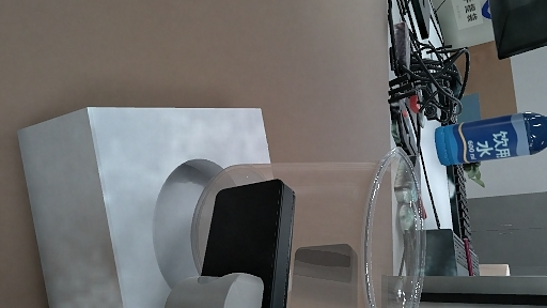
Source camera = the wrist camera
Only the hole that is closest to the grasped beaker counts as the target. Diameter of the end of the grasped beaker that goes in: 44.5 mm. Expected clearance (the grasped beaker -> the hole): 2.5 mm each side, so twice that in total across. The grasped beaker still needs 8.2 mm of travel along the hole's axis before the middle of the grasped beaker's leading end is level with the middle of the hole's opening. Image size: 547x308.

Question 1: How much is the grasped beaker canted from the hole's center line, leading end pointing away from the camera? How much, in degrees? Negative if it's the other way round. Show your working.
If it were straight, the grasped beaker would be seen about 53° from end-on
It's seen about 50° from end-on
Its rear end leans 53 - 50 = 3° nearer to the camera, so its leading end points further from the camera
Answer: 3
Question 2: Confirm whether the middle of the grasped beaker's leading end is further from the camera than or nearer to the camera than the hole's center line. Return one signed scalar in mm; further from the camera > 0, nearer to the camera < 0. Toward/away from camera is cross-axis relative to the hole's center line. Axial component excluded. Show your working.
Leading end at (231, 228), hole at (207, 229)
Gap along the axis ≈ 8.2 mm
Pushed straight in, it lands at (213, 230)
Its miss has a component of 5.9 px further from the camera
Scale that way ≈ 1.85 px/mm
Offset = 5.9 / 1.85 = 3.2 mm
Answer: 3.2
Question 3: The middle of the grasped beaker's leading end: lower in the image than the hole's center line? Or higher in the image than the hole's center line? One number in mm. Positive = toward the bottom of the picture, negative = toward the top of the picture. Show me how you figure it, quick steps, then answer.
Leading end at (231, 228), hole at (207, 229)
Gap along the axis ≈ 8.2 mm
Pushed straight in, it lands at (213, 230)
Its miss has a component of 1.6 px toward the bottom of the picture
Scale that way ≈ 2.89 px/mm
Offset = 1.6 / 2.89 = 0.6 mm
Answer: 0.6
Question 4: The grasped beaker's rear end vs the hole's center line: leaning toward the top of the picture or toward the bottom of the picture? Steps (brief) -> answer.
Leading end at (231, 228)
50 mm back along its center line: (371, 241)
If it were straight, that would be at (373, 218)
The difference has a component of 22.8 px toward the bottom of the picture
At about 3.65 px/mm, that's 22.8 / 3.65 = 6.2 mm
Its rear end leans asin(6.2 / 50) = 7° that way, so its leading end points toward the top of the picture
Answer: down
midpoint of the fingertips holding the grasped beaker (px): (295, 216)
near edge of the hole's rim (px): (152, 232)
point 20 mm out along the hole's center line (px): (254, 225)
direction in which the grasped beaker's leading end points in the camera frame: [-0.83, 0.03, 0.56]
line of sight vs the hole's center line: 50°
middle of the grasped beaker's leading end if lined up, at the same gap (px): (225, 227)
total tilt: 8°
